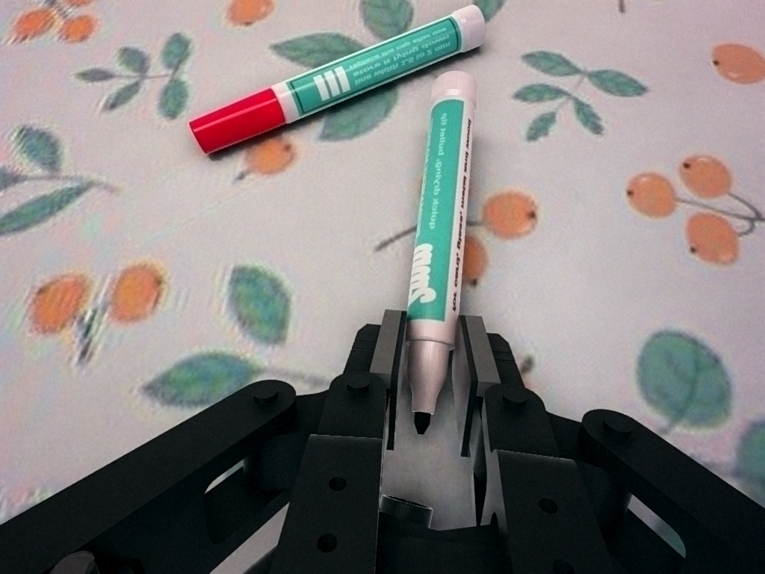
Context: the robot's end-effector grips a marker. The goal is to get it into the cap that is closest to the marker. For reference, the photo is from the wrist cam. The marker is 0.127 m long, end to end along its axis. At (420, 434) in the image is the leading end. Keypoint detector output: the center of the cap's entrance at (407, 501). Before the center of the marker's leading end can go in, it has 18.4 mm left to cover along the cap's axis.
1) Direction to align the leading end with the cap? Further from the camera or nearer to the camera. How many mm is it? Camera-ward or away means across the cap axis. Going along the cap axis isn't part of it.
Can't tell exactly from this view: probably between 0.0 mm and 21.0 mm further. A closer look or another angle would help.

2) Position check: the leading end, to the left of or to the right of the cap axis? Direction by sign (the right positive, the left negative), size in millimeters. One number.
0.0

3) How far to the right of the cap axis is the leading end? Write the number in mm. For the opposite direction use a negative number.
0.0

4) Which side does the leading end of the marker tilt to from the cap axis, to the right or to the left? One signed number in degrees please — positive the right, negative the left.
6

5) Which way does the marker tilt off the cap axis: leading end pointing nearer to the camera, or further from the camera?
further

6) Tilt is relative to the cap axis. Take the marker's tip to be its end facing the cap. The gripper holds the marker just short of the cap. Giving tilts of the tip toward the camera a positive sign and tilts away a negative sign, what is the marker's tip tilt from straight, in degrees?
-4°

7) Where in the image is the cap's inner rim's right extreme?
(429, 507)

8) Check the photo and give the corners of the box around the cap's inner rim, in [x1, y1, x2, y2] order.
[385, 495, 428, 507]

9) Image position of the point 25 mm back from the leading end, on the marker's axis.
(429, 348)

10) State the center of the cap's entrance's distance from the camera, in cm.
14.0 cm

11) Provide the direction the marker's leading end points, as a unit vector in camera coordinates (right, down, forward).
[-0.13, 0.93, -0.33]

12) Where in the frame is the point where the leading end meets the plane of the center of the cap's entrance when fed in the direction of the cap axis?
(406, 503)

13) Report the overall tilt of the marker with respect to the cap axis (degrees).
7°
